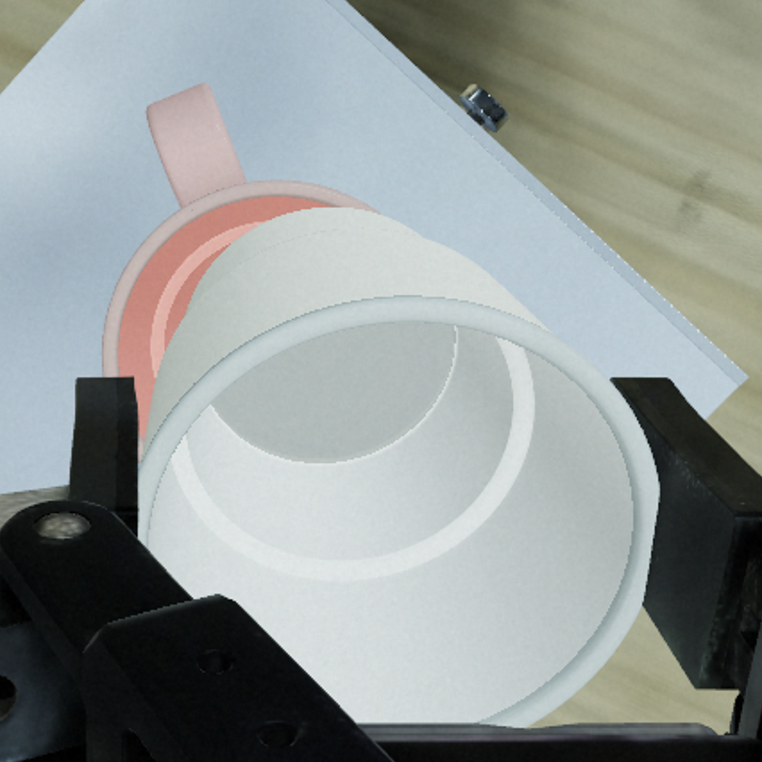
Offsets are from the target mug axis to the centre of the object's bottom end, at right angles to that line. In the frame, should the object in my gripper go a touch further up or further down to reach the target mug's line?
down

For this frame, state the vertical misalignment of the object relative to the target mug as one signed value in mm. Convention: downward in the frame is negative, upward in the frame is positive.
+3.1 mm

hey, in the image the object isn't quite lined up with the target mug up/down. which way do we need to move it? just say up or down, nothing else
down

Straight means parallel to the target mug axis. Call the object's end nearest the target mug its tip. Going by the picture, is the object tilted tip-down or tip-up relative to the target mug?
tip-up

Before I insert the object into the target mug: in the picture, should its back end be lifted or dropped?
Lifted

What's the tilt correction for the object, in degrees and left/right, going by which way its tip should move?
5.4° right

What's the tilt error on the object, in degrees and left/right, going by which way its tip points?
5.4° left

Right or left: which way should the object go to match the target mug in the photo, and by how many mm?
Left, 8.1 mm

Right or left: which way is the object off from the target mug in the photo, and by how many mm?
Right, 8.1 mm
